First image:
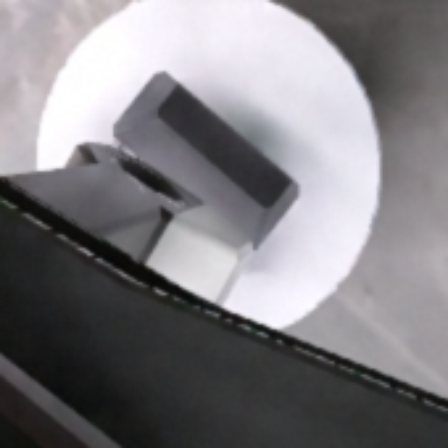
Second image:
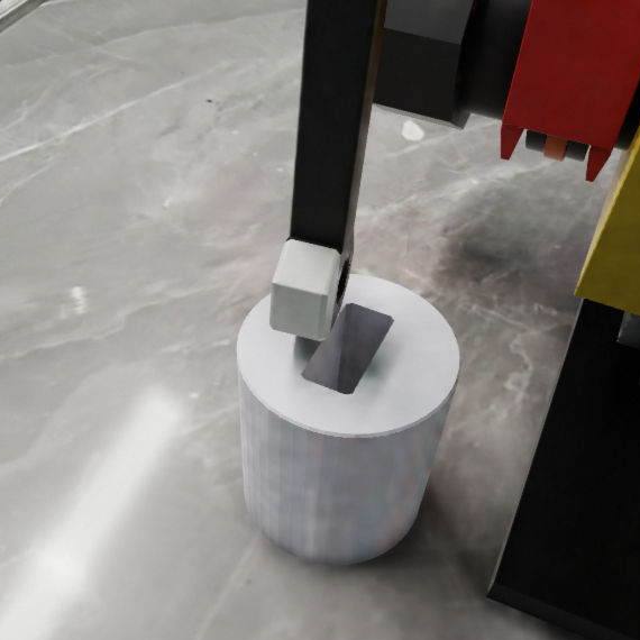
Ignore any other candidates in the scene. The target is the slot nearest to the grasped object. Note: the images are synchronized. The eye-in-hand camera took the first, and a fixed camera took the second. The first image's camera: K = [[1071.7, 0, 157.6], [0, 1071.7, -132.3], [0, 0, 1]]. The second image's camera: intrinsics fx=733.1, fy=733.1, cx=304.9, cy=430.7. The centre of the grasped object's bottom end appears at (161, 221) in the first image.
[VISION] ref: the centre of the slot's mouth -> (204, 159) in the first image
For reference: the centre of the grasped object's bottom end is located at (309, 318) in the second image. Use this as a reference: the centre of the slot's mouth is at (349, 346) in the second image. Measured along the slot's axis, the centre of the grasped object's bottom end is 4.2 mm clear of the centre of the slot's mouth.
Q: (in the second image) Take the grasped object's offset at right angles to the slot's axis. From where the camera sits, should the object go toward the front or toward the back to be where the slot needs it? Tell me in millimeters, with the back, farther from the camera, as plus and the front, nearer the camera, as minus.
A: -2.3 mm

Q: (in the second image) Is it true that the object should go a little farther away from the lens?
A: No

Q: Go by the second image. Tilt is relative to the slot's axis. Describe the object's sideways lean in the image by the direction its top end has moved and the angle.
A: Right, 2°

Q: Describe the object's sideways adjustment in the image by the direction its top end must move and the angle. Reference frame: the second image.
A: Left, 2°

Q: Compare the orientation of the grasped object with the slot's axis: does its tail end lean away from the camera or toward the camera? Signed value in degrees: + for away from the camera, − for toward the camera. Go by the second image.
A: 6

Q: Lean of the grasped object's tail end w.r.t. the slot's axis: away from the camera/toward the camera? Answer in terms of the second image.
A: Away

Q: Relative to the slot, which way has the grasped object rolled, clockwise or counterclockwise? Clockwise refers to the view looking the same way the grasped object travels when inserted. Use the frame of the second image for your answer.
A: Counterclockwise
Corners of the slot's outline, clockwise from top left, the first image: (160, 66), (304, 189), (251, 257), (108, 131)
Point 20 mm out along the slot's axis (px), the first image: (183, 179)
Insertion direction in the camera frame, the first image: [0.16, 0.16, 0.97]
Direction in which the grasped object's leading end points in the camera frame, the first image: [0.24, 0.22, 0.95]
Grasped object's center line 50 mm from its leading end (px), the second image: (339, 45)
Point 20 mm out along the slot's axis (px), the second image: (358, 266)
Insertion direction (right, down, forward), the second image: [-0.04, 0.61, 0.79]
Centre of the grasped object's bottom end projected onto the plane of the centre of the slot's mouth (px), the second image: (308, 334)
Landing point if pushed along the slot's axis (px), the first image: (166, 216)
